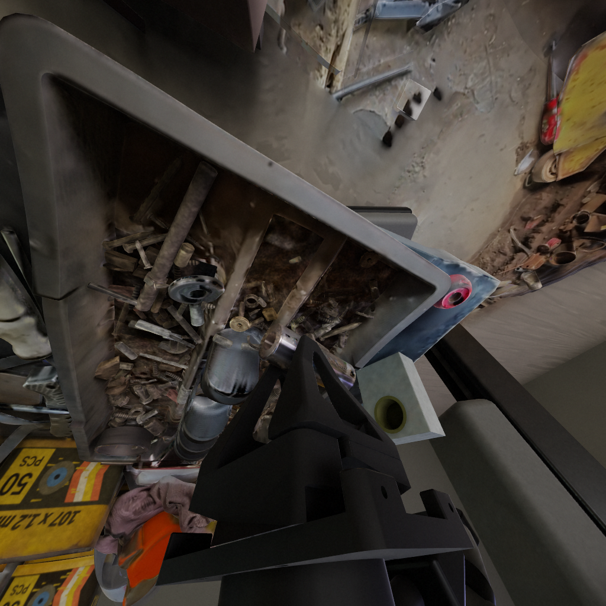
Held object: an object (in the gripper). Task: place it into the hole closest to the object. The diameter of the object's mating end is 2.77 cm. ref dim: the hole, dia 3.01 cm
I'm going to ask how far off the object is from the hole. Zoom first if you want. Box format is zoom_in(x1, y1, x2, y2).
zoom_in(190, 210, 430, 450)
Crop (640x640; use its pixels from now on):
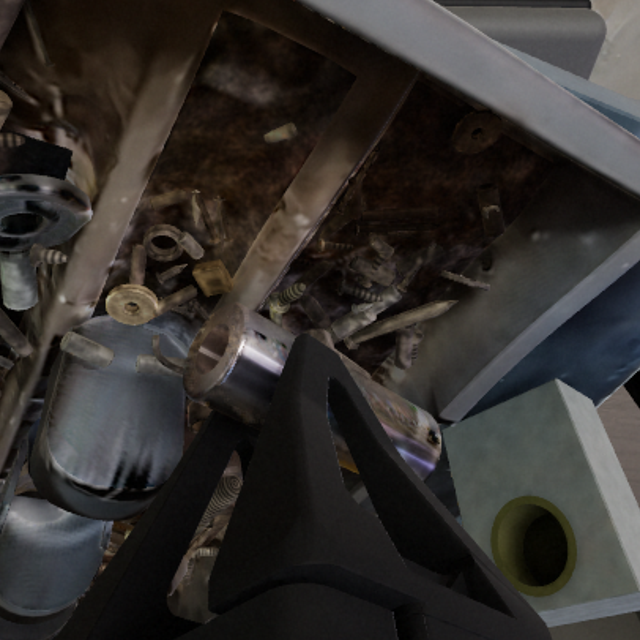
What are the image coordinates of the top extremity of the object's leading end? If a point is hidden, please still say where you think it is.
[420, 408]
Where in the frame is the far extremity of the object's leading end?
[379, 440]
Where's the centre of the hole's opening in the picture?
[531, 543]
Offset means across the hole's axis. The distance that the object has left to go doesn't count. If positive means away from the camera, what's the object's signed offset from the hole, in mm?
-2 mm
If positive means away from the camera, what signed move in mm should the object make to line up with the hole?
+2 mm
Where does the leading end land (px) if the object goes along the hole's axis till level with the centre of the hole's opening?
[542, 501]
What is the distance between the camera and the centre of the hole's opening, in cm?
26.6 cm
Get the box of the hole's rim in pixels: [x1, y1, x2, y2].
[497, 504, 567, 586]
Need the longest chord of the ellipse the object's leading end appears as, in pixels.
85 px
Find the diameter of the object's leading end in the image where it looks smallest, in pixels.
64 px
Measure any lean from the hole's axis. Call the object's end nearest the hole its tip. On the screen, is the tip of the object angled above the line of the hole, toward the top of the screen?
No
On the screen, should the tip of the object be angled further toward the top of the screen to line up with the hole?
Yes
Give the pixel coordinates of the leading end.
[408, 448]
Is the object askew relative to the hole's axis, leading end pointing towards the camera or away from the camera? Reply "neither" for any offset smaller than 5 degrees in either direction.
neither
